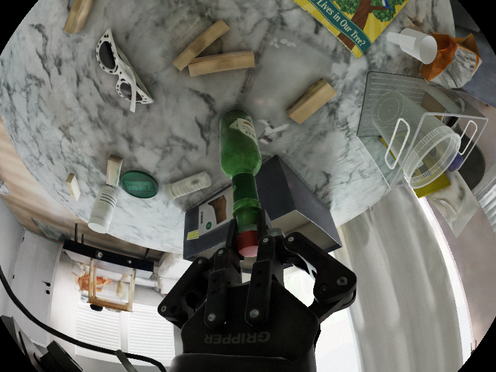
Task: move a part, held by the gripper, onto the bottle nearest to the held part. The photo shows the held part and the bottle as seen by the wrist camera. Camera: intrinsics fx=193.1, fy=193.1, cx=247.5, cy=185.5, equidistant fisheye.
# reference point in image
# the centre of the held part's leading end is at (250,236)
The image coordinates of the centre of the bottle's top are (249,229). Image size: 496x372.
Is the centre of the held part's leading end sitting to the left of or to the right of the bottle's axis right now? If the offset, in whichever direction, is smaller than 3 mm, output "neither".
neither
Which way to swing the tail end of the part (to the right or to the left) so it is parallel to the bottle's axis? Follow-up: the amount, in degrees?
right, 0.9°
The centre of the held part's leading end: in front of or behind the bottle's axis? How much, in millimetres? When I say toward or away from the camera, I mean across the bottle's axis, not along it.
behind, 0.7 mm
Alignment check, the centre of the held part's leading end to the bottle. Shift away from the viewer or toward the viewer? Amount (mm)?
toward, 0.7 mm
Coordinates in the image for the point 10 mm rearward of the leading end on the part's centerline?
(252,247)
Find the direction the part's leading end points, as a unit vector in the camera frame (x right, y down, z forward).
[-0.09, -0.72, 0.69]
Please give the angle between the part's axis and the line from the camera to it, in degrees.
61.6°
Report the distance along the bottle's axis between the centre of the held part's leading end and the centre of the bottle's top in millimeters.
7.0 mm
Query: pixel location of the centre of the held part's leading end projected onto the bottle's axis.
(250,236)
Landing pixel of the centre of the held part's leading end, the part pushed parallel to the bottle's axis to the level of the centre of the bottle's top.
(250,229)
